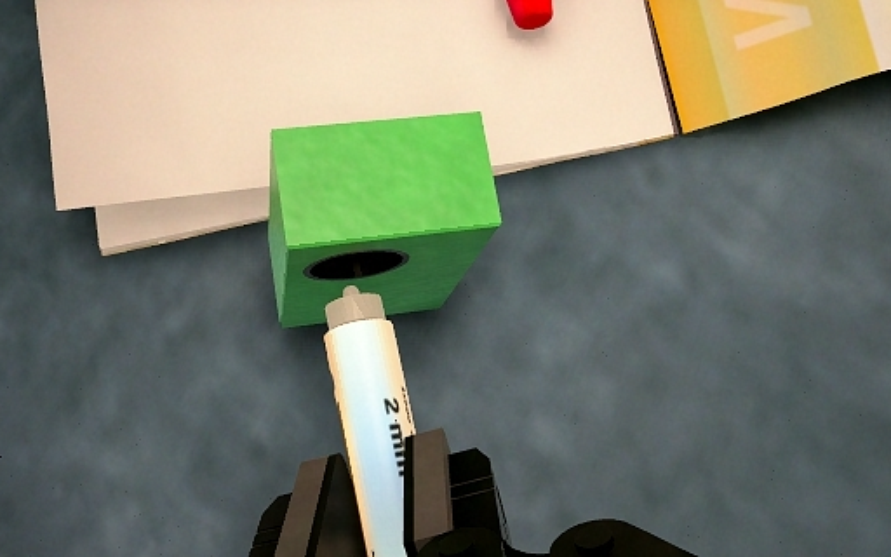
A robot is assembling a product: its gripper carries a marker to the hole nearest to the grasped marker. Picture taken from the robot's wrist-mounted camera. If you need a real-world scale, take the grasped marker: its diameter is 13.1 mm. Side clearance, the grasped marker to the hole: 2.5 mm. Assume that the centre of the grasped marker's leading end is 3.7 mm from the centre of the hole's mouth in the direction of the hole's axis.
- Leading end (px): [349, 285]
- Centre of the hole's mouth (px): [356, 265]
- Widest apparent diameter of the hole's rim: 94 px
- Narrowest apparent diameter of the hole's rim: 24 px
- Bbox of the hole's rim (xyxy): [309, 251, 402, 279]
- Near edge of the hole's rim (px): [355, 253]
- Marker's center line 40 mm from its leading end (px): [391, 492]
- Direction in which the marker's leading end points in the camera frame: [-0.21, -0.93, 0.29]
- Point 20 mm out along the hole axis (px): [372, 367]
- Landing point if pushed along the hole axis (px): [346, 267]
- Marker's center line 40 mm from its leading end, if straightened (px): [381, 495]
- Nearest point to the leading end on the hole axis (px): [359, 284]

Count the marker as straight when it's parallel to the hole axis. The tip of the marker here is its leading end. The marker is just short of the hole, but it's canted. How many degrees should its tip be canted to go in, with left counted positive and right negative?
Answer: -3°

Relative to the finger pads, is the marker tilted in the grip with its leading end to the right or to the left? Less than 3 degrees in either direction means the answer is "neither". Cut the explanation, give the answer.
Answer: neither

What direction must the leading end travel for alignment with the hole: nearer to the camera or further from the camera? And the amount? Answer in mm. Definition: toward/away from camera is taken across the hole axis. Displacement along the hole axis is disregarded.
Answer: Nearer, 0.3 mm

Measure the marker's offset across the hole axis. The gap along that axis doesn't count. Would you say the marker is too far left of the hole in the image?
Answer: Yes

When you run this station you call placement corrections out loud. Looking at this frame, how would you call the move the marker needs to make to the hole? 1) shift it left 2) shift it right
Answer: 2

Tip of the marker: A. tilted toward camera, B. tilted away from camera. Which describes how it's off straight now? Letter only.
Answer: B

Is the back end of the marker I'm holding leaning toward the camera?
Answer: Yes.
